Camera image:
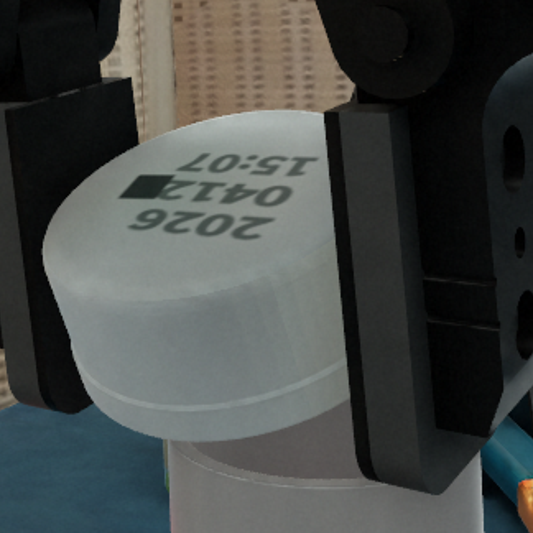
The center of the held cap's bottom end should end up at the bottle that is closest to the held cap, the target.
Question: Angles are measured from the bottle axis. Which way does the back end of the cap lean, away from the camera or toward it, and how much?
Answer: Toward the camera, 21.0 degrees.
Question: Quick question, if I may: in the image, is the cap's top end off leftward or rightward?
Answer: It is off 12.3° leftward.
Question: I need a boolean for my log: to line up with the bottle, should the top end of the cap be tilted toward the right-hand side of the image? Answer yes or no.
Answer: yes
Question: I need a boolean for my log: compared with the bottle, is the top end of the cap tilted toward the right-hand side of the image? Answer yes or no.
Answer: no
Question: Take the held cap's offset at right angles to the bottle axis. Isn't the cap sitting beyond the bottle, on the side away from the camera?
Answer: Yes
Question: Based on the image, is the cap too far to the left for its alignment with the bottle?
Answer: Yes
